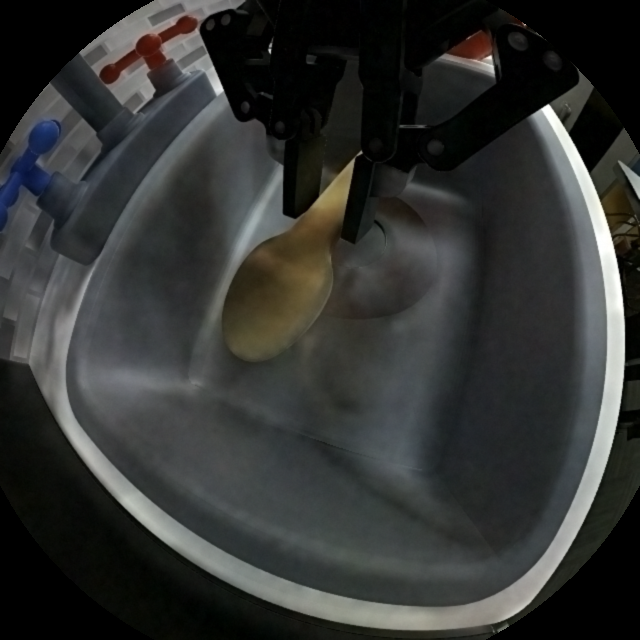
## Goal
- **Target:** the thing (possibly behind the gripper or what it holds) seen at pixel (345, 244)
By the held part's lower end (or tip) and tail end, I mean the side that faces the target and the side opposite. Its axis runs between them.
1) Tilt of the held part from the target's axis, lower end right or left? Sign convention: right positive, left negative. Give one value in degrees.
-1
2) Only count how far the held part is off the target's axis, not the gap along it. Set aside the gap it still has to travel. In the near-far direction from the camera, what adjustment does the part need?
Move it nearer the camera.
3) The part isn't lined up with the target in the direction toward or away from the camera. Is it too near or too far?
Too far
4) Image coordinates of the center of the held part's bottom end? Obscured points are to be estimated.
(339, 216)
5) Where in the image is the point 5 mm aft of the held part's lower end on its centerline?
(338, 210)
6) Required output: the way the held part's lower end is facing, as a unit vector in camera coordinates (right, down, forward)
[0.14, 0.25, 0.96]
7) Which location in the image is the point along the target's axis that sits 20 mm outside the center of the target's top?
(342, 223)
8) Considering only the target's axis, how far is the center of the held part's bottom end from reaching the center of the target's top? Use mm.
20.4 mm
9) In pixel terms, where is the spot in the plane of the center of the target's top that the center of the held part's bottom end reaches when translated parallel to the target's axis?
(342, 238)
